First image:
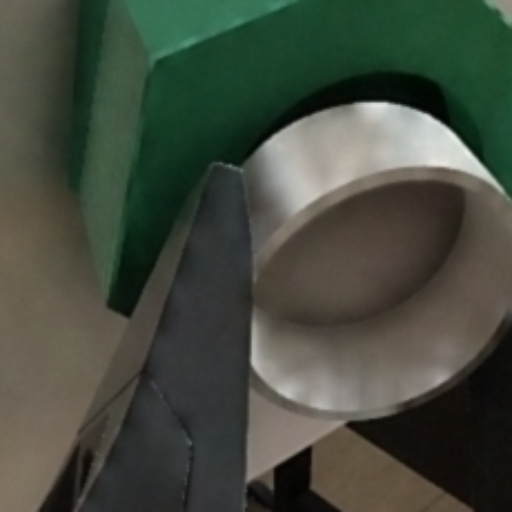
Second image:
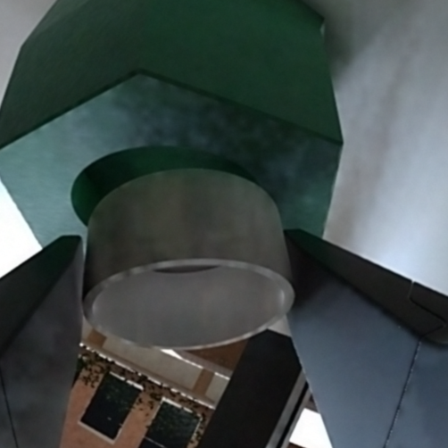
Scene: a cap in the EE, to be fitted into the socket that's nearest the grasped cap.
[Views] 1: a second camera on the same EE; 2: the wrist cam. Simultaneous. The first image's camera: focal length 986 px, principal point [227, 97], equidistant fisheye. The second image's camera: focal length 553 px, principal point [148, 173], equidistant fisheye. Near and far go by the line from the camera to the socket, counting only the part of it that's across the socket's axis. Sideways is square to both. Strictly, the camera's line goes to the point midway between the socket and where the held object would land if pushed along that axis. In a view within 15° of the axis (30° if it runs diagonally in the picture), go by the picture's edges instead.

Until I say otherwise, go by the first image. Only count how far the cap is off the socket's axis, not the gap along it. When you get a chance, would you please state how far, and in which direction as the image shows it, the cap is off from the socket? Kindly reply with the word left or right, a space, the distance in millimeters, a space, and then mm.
left 3.0 mm
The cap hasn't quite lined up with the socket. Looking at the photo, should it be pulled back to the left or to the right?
It should be pulled back to the right.
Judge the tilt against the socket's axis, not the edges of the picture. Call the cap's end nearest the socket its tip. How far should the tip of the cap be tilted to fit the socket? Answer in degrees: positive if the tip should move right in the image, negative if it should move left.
-5°
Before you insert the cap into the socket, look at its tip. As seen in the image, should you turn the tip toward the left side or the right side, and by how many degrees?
The left side, 5 degrees
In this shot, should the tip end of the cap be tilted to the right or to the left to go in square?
It should be tilted to the left.
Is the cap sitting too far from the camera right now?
No
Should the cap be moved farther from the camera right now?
Yes
